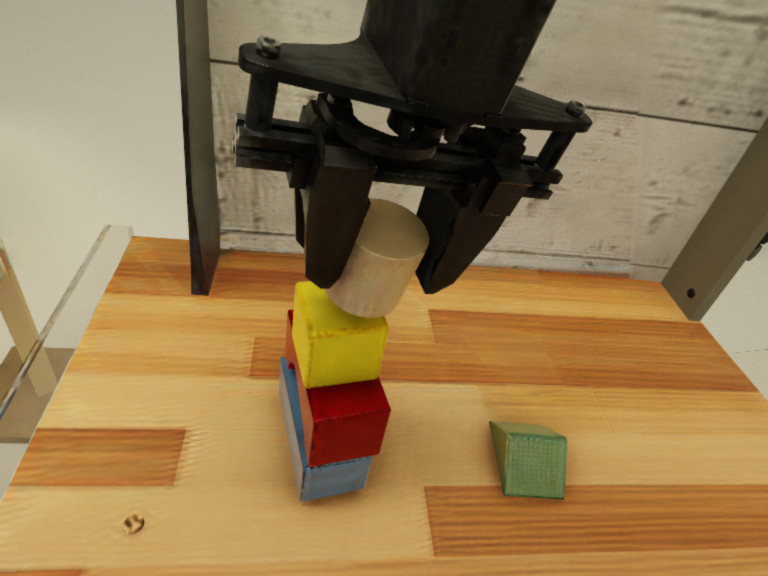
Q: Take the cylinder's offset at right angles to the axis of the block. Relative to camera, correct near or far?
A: Near
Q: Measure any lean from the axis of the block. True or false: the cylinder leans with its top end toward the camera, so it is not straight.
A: True
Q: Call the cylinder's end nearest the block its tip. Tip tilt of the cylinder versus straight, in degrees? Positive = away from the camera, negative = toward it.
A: +5°
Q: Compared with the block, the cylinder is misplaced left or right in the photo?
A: Right
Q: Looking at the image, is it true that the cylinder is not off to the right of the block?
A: No
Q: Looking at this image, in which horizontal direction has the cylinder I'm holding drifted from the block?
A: To the right.
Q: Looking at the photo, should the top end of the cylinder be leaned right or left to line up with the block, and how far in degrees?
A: Left, 10°
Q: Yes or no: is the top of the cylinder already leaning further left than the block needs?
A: no
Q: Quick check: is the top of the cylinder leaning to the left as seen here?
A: No.
